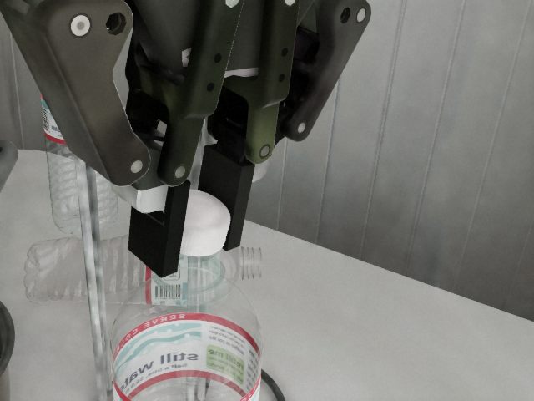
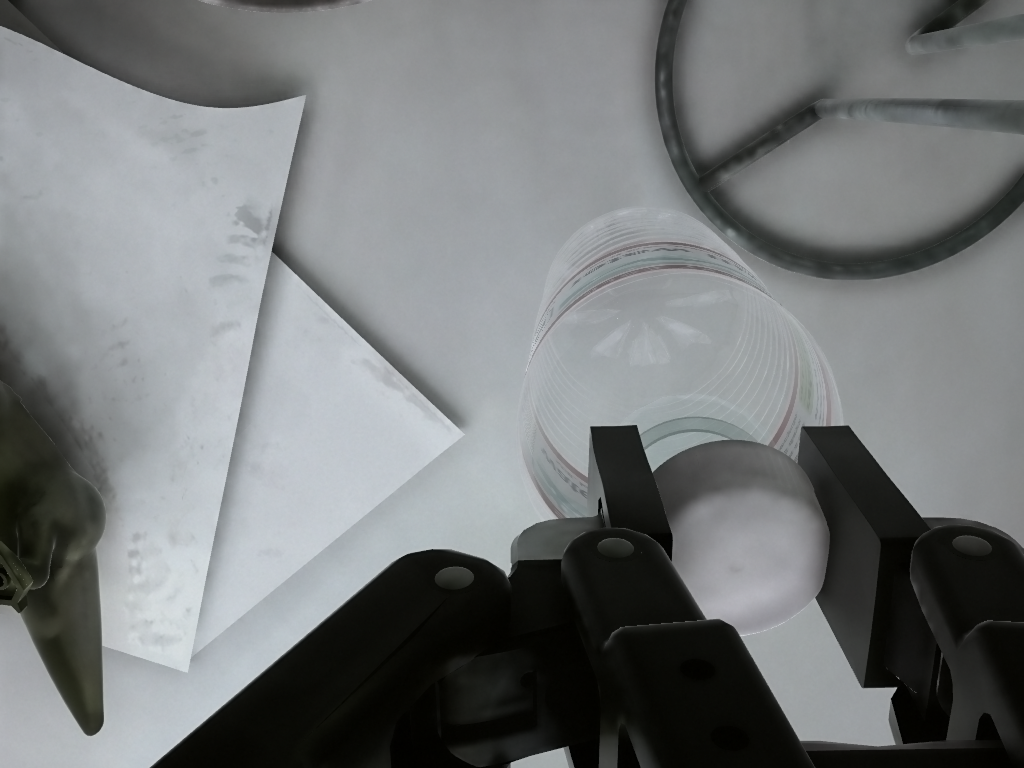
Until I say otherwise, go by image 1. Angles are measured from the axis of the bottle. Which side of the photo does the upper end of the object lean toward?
The right.
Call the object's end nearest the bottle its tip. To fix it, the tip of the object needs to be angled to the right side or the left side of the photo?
It needs to be angled to the right side.
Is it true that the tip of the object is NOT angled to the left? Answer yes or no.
no
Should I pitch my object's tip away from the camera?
No.
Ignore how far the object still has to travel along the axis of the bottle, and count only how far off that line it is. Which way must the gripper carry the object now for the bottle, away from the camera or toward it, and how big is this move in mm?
Toward the camera, 4.1 mm.
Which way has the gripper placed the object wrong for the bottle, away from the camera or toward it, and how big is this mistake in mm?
Away from the camera, 4.1 mm.
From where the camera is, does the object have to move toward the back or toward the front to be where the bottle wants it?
front
